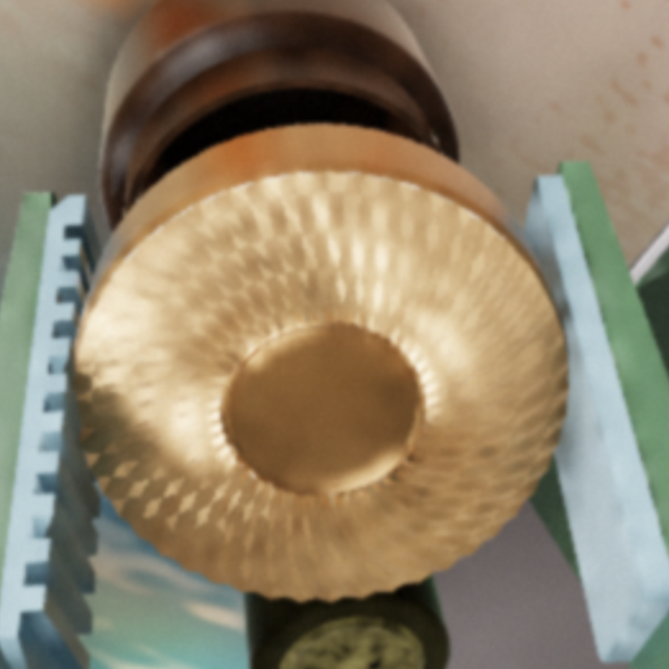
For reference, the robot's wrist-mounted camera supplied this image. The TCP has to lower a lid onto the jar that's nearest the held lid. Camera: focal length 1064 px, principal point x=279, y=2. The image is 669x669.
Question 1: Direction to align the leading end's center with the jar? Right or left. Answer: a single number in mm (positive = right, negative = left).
-0.3
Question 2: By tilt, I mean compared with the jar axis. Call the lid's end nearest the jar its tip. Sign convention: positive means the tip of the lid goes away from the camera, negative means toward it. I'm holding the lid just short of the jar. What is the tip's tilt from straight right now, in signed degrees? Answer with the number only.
7
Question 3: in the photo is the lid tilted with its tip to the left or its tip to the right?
right
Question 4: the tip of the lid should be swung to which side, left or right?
left
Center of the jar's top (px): x=292, y=230
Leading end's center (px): x=316, y=337
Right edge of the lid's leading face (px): x=544, y=297
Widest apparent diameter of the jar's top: 336 px
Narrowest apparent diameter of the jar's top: 280 px
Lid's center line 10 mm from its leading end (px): x=321, y=389
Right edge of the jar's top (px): x=458, y=196
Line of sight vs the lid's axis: 33 degrees
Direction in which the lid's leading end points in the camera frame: [-0.02, -0.27, 0.96]
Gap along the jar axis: 22.2 mm
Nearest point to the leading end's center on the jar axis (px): x=314, y=337
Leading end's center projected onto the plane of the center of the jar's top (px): x=294, y=230
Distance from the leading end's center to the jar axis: 0.3 mm
